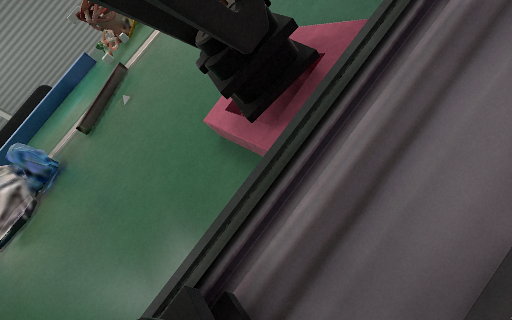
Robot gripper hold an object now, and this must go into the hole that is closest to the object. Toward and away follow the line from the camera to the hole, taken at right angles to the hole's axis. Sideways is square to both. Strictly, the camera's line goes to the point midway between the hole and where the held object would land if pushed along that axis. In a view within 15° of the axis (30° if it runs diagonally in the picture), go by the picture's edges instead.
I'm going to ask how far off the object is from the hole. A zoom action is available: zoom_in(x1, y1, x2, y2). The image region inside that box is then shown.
zoom_in(200, 0, 410, 210)
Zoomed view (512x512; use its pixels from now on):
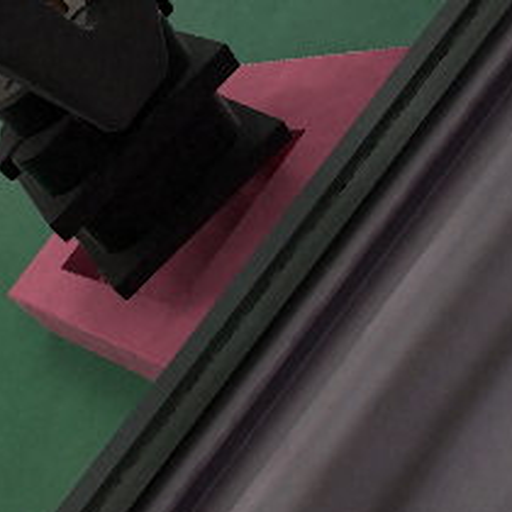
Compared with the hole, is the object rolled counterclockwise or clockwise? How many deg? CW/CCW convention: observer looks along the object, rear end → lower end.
Clockwise, 19°
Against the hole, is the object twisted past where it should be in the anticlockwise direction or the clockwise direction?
clockwise
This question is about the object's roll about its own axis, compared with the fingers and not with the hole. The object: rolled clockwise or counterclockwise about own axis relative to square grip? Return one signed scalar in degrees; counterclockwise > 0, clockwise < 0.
-18
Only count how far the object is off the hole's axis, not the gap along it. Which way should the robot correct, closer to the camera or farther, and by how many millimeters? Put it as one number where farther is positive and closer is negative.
+3 mm
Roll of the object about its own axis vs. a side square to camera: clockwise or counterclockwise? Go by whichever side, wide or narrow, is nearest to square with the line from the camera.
Counterclockwise
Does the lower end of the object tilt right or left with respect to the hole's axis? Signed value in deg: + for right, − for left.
1
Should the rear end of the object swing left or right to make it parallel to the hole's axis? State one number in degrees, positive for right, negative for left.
1
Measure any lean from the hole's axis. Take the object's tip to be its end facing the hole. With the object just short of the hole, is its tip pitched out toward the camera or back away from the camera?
Out toward the camera
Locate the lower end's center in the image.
[164, 186]
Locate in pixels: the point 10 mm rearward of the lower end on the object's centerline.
[134, 151]
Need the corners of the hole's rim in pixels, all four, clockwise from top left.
[164, 130], [306, 129], [177, 307], [60, 268]
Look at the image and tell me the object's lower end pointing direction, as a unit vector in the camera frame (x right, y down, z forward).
[0.62, 0.51, 0.59]
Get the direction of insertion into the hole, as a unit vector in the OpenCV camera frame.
[0.59, 0.51, 0.62]
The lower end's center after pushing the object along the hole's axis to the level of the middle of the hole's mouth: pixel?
[181, 207]
